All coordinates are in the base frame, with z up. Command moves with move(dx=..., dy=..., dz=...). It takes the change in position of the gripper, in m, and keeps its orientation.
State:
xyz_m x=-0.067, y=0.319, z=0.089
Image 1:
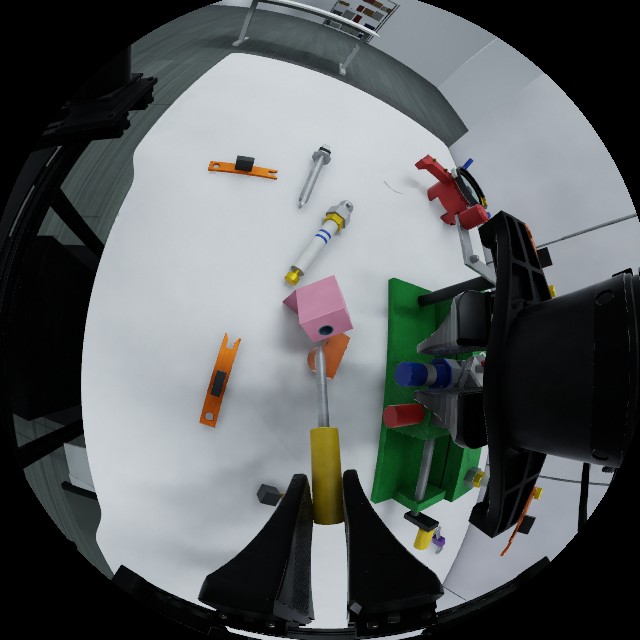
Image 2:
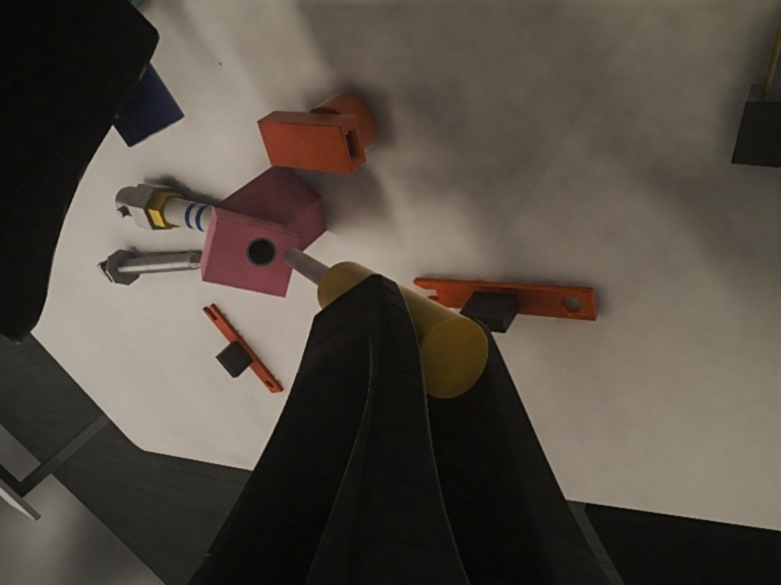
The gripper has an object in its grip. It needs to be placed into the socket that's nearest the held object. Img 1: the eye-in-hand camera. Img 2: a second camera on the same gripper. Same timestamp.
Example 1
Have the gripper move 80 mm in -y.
move(dx=0.000, dy=-0.080, dz=0.000)
